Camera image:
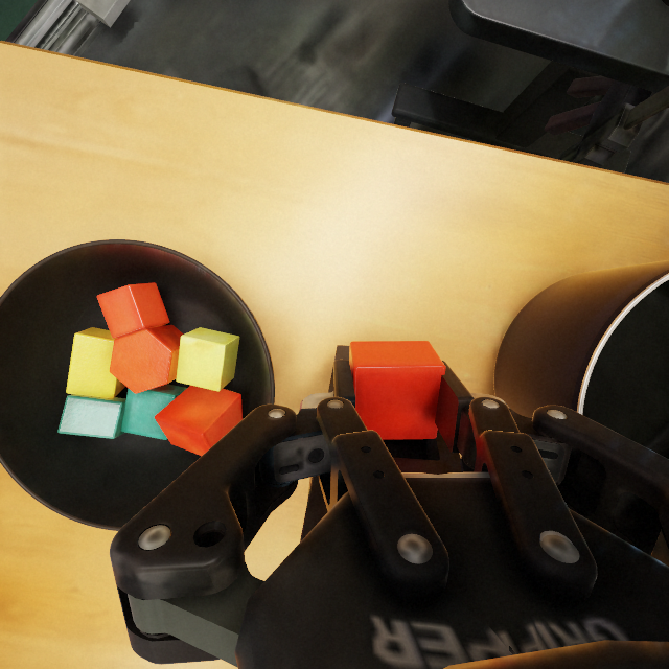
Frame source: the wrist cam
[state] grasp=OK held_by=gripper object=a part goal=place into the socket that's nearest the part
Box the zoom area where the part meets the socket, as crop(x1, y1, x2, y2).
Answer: crop(300, 300, 490, 490)
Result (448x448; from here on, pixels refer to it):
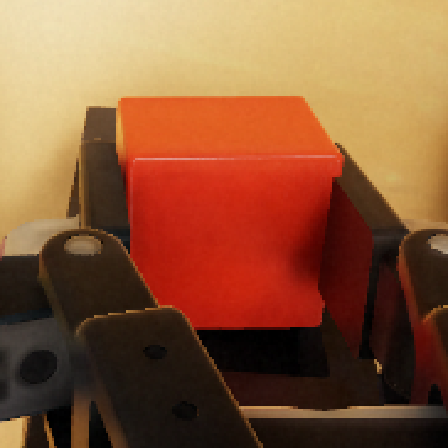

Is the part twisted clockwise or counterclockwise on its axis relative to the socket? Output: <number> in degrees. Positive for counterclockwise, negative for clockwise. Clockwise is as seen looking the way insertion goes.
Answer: 7

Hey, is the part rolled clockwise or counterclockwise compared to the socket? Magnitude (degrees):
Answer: 7° counterclockwise

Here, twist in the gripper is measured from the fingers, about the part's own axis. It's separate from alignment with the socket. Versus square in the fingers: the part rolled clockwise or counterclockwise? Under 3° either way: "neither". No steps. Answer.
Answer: neither

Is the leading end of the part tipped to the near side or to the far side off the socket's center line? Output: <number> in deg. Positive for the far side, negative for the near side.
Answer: -4

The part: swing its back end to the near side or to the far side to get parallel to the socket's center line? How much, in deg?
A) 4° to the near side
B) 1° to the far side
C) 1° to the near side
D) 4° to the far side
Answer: A
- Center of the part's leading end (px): (210, 289)
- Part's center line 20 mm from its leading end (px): (217, 198)
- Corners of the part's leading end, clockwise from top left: (113, 253), (287, 251), (322, 330), (121, 332)
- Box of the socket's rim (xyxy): [96, 255, 331, 378]
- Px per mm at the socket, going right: 5.2
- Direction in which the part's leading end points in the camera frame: [-0.01, 0.92, 0.38]
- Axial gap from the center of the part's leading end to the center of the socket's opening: 0.005 m
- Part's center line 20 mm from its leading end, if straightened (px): (218, 202)
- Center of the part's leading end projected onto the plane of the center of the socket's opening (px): (209, 308)
